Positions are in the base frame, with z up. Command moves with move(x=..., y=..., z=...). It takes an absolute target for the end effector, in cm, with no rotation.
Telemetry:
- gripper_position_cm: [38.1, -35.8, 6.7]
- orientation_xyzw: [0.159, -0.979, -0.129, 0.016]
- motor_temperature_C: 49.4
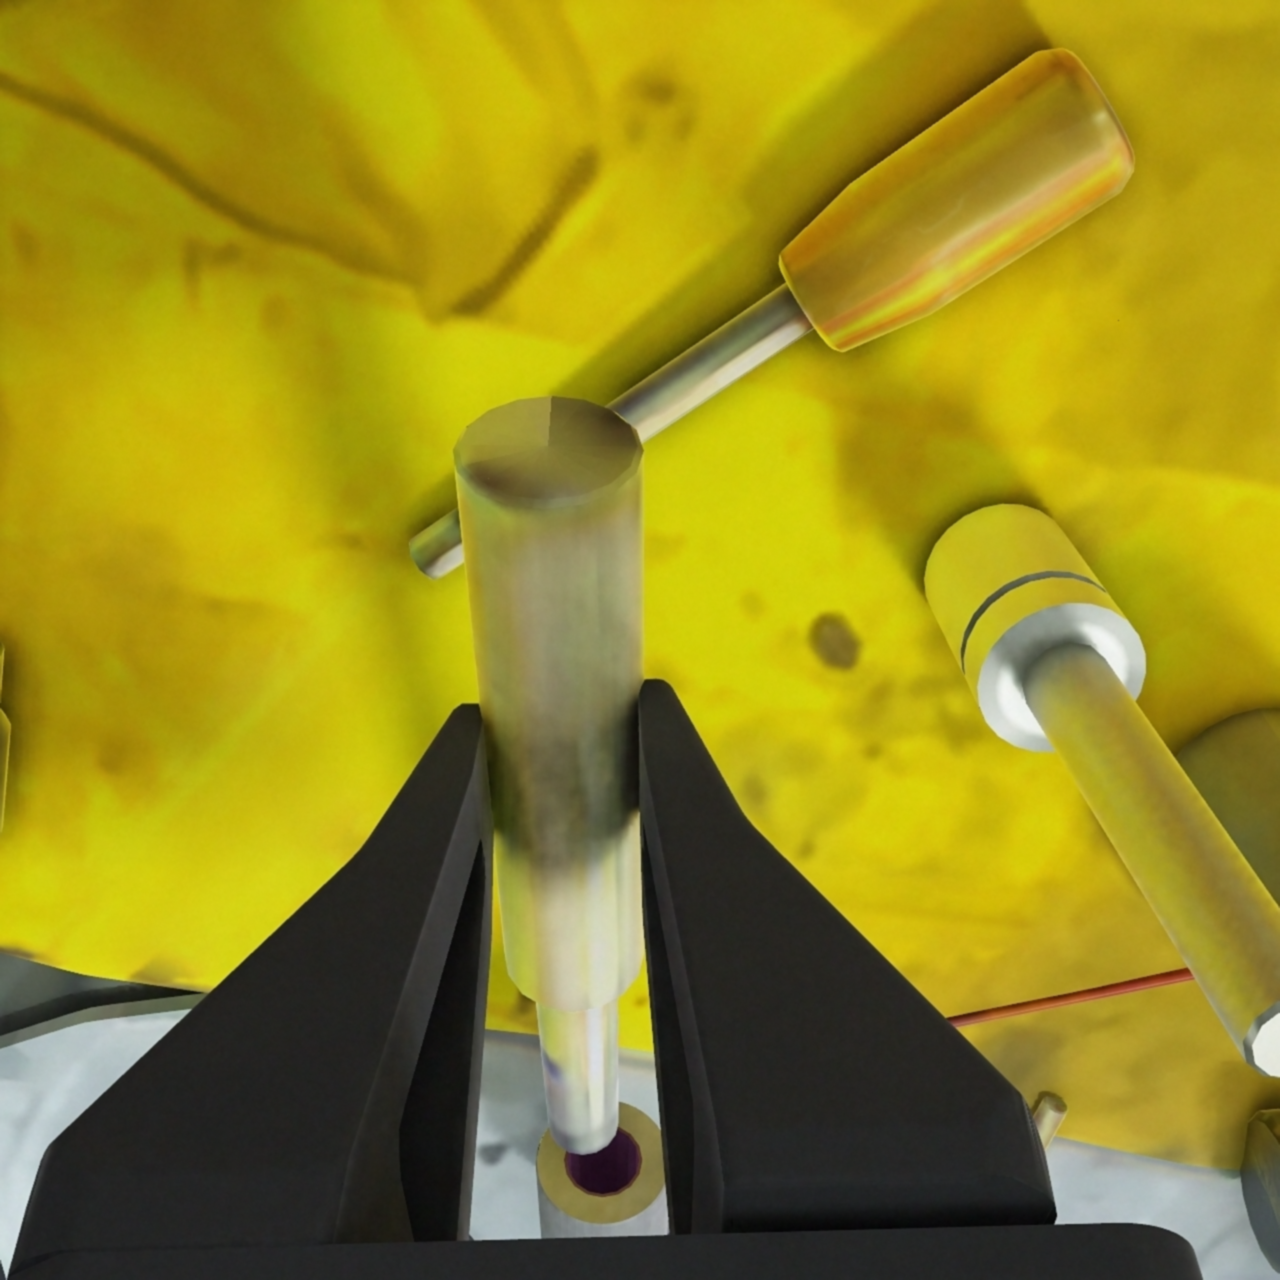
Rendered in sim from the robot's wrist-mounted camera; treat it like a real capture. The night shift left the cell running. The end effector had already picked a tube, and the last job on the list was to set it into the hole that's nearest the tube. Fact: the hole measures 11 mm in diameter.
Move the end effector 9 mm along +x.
move(x=39.0, y=-35.8, z=6.7)

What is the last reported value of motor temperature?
49.4 C
